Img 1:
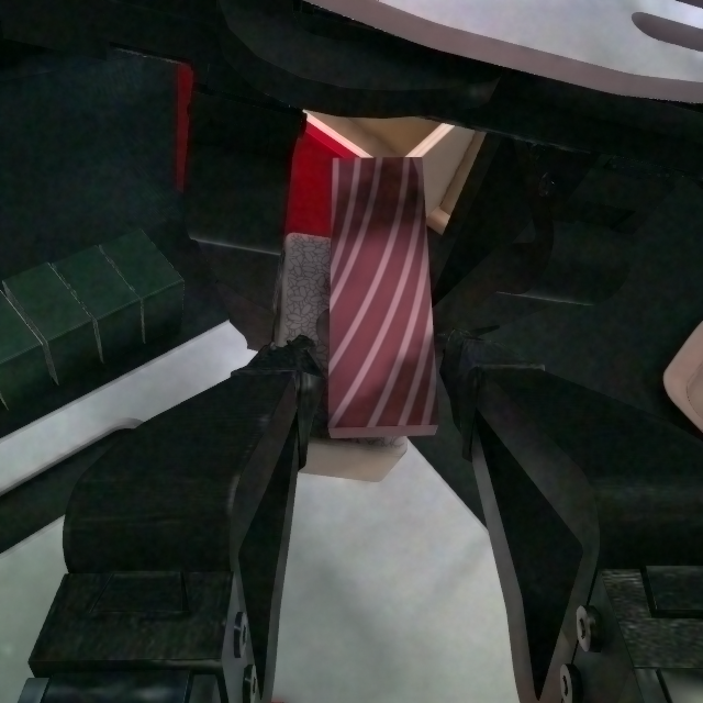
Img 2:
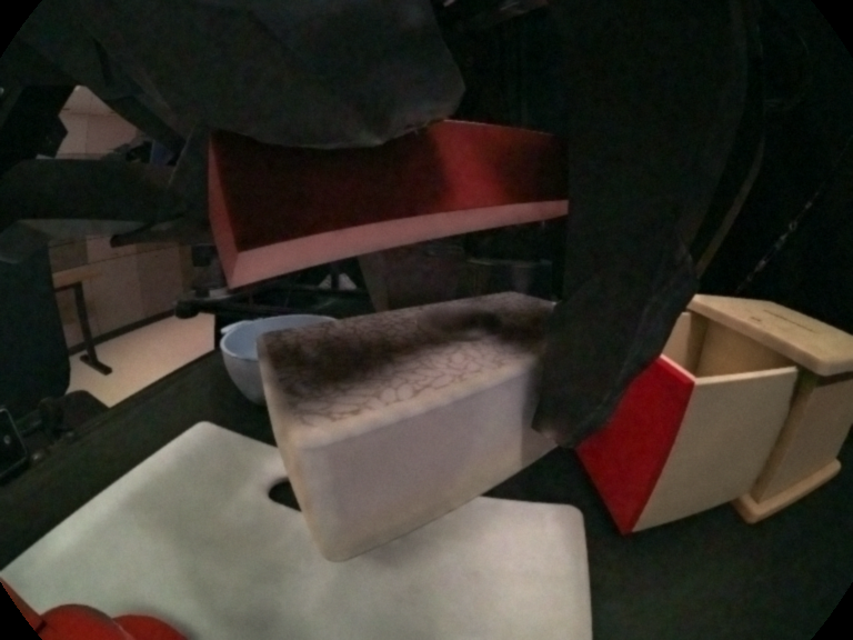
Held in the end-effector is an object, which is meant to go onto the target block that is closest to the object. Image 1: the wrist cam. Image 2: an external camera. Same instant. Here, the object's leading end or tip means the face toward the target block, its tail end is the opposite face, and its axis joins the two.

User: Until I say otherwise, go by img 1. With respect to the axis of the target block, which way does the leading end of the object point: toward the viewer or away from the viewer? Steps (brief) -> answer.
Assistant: Leading end at [380, 298]
10 mm back along its center line: [380, 278]
If it were straight, that would be at [391, 274]
The difference has a component of 7.0 px toward the viewer
At about 3.05 px/mm, that's 7.0 / 3.05 = 2.3 mm
Its tail end leans asin(2.3 / 10) = 13° that way, so its leading end points away from the viewer
Final answer: away

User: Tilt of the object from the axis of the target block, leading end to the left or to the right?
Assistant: right
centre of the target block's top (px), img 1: [344, 326]
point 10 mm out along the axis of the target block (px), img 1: [353, 306]
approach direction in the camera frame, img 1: [-0.24, 0.51, 0.83]
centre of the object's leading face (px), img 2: [480, 222]
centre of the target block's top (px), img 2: [460, 314]
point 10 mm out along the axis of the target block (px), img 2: [462, 260]
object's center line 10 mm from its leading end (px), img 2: [464, 163]
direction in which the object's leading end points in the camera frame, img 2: [0.26, 0.96, 0.14]
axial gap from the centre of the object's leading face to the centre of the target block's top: 16.9 mm
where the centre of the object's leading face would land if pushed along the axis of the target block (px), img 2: [475, 323]
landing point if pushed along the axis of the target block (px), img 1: [363, 332]

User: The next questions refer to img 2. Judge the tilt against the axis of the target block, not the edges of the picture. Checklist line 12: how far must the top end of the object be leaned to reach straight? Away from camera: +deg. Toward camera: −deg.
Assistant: -6°

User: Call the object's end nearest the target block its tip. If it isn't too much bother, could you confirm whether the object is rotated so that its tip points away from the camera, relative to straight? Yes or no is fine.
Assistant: No
